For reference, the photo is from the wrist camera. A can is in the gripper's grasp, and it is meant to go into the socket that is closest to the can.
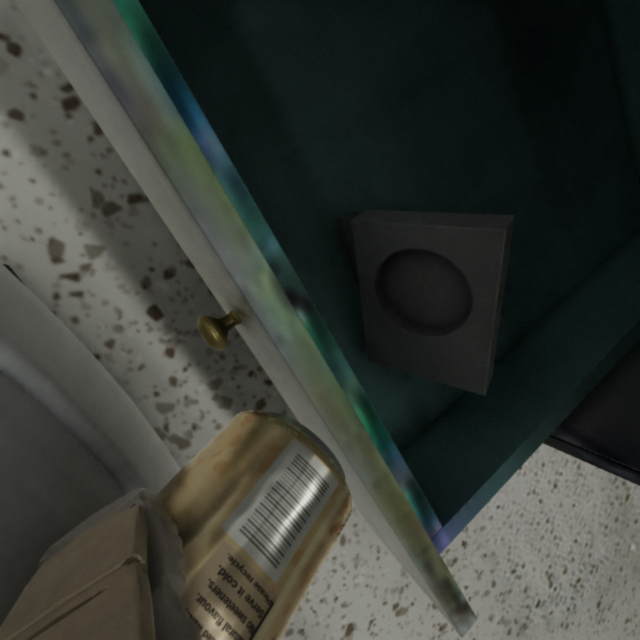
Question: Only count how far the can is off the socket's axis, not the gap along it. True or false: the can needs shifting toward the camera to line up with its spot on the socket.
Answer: True
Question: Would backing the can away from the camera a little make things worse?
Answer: Yes
